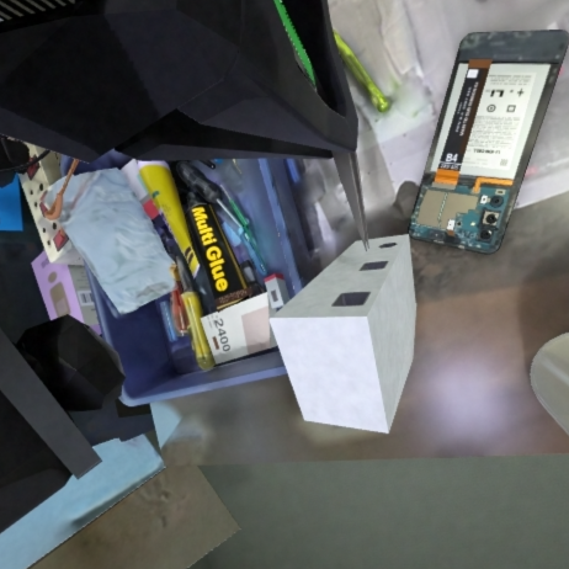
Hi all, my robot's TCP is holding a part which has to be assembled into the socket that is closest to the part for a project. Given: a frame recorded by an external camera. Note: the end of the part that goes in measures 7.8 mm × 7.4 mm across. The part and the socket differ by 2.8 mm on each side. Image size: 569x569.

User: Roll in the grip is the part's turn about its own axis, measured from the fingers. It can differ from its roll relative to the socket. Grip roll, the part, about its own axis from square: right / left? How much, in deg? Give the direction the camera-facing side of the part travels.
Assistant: Can't tell exactly from this view: probably between 30.0 deg left and 10.0 deg right. I'd look again from closer, or from another side.
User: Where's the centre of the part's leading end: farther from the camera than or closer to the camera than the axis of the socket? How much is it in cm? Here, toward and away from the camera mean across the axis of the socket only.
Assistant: Can't tell exactly from this view: probably between 0.50 cm closer and 0.60 cm farther. I'd look again from closer, or from another side.
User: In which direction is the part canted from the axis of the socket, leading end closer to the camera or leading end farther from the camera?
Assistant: Farther
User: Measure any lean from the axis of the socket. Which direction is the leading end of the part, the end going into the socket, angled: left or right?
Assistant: right
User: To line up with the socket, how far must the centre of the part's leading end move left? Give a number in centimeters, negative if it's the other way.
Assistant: -0.21
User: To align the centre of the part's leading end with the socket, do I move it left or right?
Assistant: Right
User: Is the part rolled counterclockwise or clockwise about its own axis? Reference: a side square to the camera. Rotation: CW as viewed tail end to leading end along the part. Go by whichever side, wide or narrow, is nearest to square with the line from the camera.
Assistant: Clockwise
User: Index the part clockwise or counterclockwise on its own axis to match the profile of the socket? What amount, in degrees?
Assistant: Unclear from this view: somewhere between 5.0 deg clockwise and 35.0 deg counterclockwise. I'd look again from closer, or from another side.
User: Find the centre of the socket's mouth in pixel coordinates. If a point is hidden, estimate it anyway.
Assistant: (374, 265)
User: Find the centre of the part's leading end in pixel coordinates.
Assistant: (367, 250)
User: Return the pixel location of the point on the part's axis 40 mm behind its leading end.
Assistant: (349, 172)
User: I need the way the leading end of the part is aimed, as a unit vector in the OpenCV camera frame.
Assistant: [0.27, 0.80, 0.54]
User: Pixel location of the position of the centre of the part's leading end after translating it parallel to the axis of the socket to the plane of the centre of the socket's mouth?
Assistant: (370, 267)
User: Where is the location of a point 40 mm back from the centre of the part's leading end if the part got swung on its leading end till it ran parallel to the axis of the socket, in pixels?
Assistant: (354, 170)
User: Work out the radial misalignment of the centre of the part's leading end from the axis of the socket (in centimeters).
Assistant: 0.24 cm
